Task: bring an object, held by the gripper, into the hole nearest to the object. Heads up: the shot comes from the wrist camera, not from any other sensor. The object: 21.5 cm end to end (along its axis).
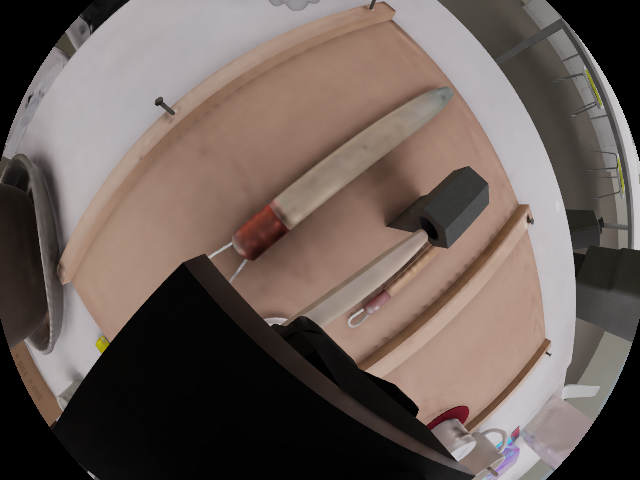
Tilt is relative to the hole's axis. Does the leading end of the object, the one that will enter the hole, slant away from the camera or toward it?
toward
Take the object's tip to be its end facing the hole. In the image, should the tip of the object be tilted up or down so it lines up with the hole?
up
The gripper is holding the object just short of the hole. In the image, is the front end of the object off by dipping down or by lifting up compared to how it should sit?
down
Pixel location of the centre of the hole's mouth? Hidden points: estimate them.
(429, 228)
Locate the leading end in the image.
(425, 233)
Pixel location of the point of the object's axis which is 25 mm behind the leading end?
(388, 263)
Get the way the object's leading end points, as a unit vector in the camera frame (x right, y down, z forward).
[0.79, -0.61, -0.09]
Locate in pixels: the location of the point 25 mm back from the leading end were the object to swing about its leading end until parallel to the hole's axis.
(390, 264)
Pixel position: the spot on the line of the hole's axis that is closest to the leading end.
(425, 232)
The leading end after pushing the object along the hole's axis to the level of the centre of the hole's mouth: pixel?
(429, 229)
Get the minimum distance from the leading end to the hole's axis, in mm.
1 mm
